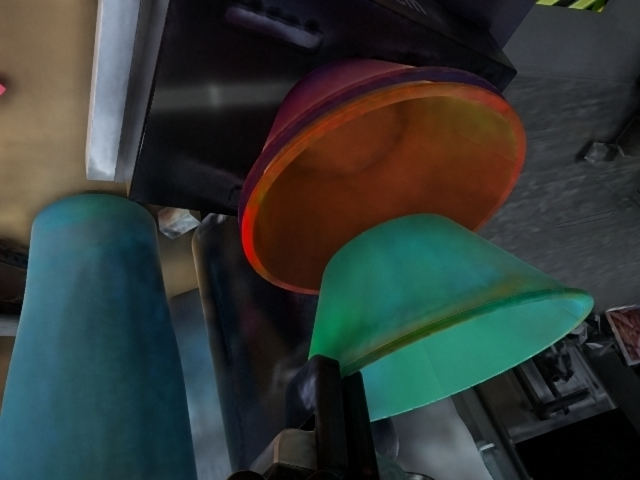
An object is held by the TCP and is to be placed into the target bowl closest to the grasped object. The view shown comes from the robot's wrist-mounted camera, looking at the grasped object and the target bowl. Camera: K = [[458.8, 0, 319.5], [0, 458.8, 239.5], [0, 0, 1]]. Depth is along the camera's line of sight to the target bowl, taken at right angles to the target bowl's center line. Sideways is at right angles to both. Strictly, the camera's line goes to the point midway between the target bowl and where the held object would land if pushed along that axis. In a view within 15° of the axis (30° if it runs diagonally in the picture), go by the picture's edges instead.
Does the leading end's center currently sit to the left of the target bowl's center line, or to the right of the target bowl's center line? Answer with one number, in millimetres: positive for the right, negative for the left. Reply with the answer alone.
-7.6

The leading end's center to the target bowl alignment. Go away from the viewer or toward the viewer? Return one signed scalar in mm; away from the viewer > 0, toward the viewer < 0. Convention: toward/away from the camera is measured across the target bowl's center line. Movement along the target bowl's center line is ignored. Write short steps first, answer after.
Leading end at [388, 255], target bowl at [387, 213]
Gap along the axis ≈ 4.0 mm
Pushed straight in, it lands at [385, 248]
Its miss has a component of 30.5 px away from the viewer
Scale that way ≈ 1.23 px/mm
Offset = 30.5 / 1.23 = 24.8 mm
Answer: -24.8

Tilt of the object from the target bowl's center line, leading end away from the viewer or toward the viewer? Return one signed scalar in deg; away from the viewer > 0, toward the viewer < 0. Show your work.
If it were straight, the object would be seen about 60° from end-on
It's seen about 64° from end-on
Its rear end leans 64 - 60 = 4° away from the viewer, so its leading end points toward the viewer
Answer: -4

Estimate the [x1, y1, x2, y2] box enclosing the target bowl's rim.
[254, 96, 515, 289]

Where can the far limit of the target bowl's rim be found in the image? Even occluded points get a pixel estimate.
[413, 269]

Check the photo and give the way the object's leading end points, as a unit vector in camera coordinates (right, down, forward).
[-0.30, -0.80, 0.52]

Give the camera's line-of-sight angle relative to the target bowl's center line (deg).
56

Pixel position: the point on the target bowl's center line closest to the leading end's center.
[391, 220]

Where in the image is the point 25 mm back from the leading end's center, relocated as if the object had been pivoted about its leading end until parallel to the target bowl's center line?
[410, 301]

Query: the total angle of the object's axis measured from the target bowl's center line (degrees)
4
